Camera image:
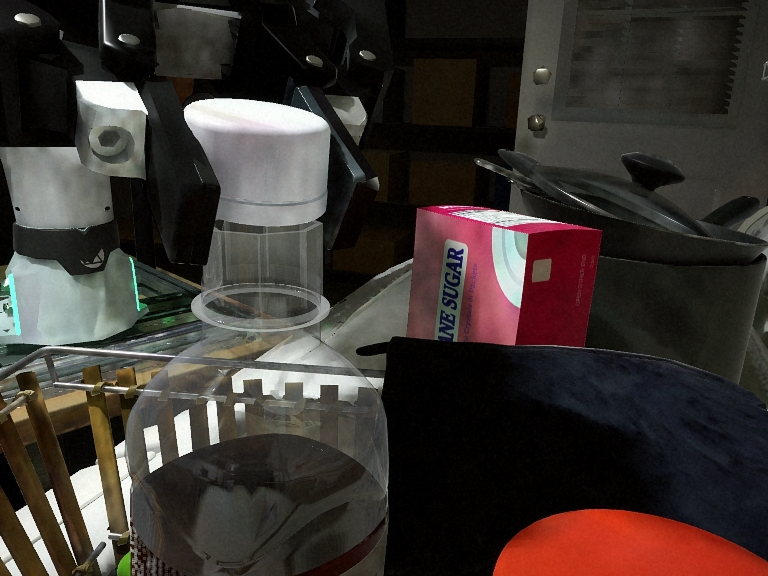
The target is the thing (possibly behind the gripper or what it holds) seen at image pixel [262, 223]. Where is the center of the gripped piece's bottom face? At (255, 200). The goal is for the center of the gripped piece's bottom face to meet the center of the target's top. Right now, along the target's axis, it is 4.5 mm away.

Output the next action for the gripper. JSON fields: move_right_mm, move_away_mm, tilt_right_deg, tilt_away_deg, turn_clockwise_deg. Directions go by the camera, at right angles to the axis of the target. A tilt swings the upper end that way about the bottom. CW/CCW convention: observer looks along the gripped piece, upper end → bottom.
{"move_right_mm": 1.4, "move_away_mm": -3.3, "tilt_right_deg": -5, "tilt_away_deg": 11, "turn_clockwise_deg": 0}
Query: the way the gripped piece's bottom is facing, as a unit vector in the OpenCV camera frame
[-0.15, 0.89, 0.44]
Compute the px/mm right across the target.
4.6
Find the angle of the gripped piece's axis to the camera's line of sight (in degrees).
70°
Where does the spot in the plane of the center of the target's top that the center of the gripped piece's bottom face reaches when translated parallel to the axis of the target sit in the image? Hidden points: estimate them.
(255, 220)
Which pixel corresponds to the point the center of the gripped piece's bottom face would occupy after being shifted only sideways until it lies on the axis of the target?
(261, 203)
